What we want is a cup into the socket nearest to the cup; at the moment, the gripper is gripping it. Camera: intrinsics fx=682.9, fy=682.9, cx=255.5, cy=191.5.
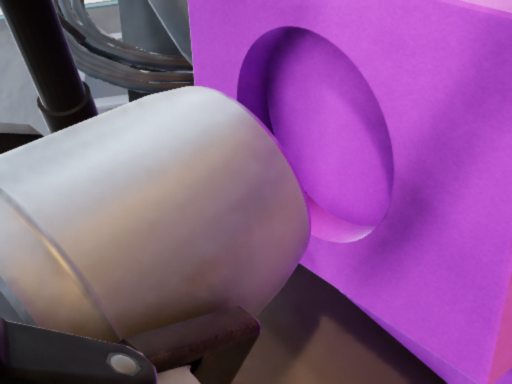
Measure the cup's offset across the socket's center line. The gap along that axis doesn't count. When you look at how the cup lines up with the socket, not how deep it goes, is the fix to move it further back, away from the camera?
No
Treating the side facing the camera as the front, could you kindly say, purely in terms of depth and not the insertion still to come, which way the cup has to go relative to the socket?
Toward the front
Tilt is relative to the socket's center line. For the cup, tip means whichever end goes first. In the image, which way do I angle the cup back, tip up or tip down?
Tip down
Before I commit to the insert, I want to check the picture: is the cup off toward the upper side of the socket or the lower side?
It's off toward the lower side in the picture.
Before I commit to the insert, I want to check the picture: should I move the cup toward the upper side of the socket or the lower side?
Move it toward the upper side in the picture.
